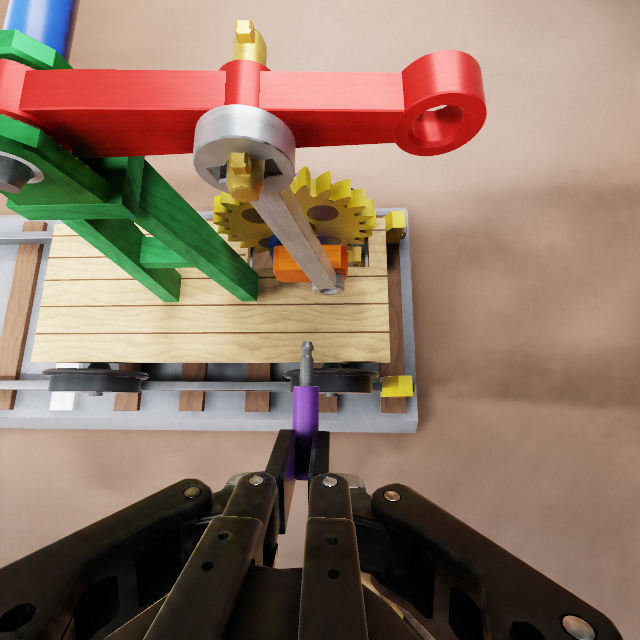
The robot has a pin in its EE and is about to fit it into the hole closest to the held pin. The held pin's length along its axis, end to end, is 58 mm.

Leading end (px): (307, 341)

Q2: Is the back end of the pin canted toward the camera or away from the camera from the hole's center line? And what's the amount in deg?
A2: Away, 1°

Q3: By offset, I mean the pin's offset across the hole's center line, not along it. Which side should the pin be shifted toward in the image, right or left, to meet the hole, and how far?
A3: Right, 9.4 mm

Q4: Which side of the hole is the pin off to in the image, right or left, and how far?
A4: Left, 9.4 mm
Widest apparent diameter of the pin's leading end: 12 px
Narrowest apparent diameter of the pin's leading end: 1 px
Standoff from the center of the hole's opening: 23.3 mm
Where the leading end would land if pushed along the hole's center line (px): (307, 292)
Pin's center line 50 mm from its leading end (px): (305, 458)
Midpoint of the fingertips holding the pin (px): (305, 452)
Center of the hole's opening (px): (328, 291)
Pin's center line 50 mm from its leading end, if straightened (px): (306, 458)

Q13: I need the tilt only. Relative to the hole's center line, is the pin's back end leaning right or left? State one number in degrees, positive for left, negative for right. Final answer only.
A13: 1

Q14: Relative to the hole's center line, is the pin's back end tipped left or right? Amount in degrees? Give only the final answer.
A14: Left, 1°
